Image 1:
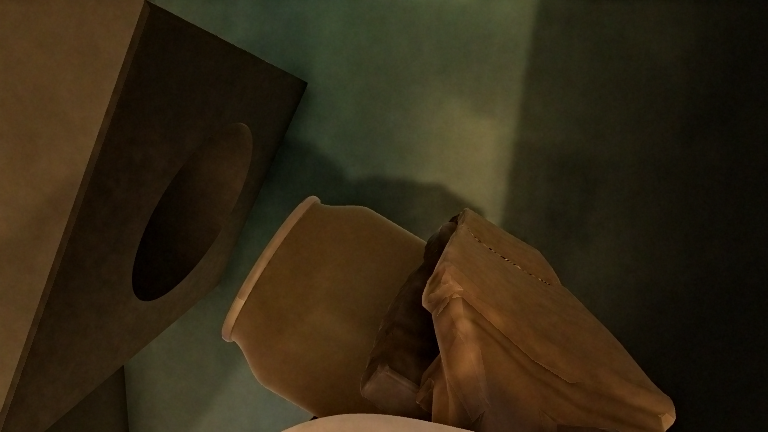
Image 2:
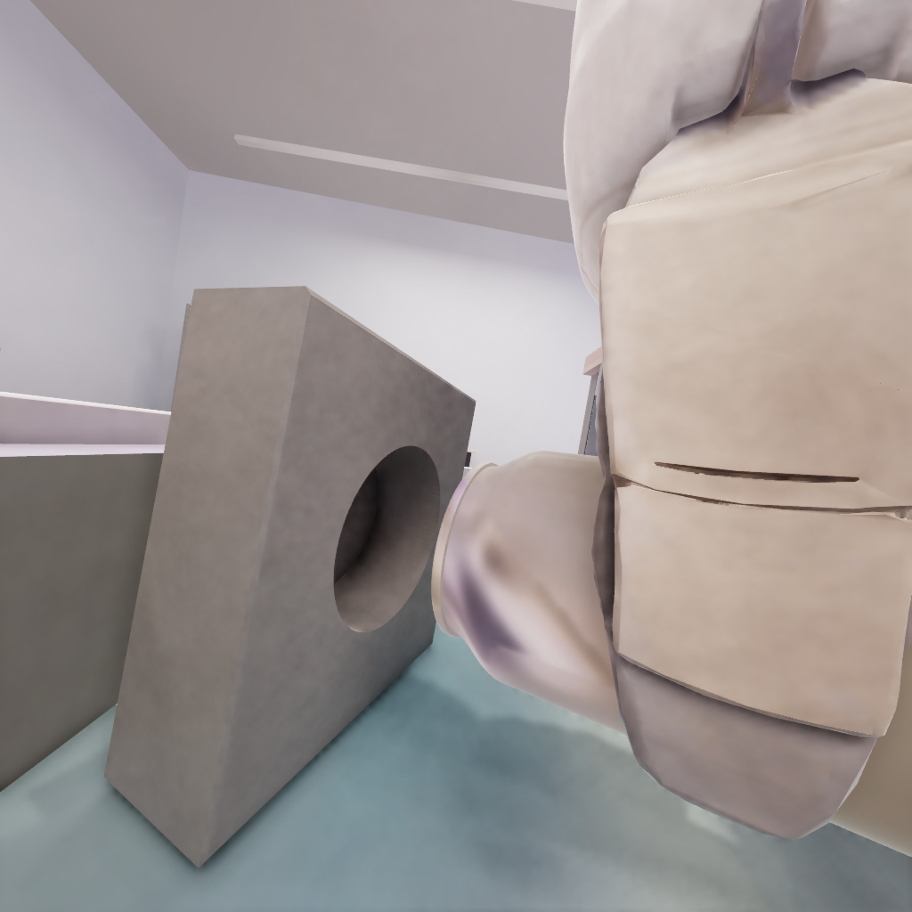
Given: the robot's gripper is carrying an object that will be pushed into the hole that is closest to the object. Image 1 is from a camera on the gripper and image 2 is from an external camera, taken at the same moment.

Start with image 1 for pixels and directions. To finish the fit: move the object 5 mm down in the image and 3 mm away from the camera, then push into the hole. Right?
Not yet. That move goes the wrong way. Tilt the object's rear end 4° up in the image, pivoting on its leading end. Shift the object 5 mm up in the image and 3 mm away from the camera. Then guide it straight in.
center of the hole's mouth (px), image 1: [201, 211]
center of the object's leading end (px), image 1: [270, 264]
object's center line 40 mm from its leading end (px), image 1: [373, 323]
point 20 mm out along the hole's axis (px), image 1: [254, 237]
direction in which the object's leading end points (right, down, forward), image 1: [-0.86, -0.51, -0.03]
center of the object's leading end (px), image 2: [473, 544]
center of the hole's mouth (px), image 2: [399, 535]
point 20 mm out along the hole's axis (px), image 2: [448, 550]
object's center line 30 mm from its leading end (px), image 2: [568, 568]
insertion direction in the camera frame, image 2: [-0.91, -0.16, 0.38]
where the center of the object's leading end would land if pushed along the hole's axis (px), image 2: [396, 523]
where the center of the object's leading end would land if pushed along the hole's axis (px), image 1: [190, 224]

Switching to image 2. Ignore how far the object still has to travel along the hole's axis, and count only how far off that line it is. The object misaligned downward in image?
No

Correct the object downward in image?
Yes
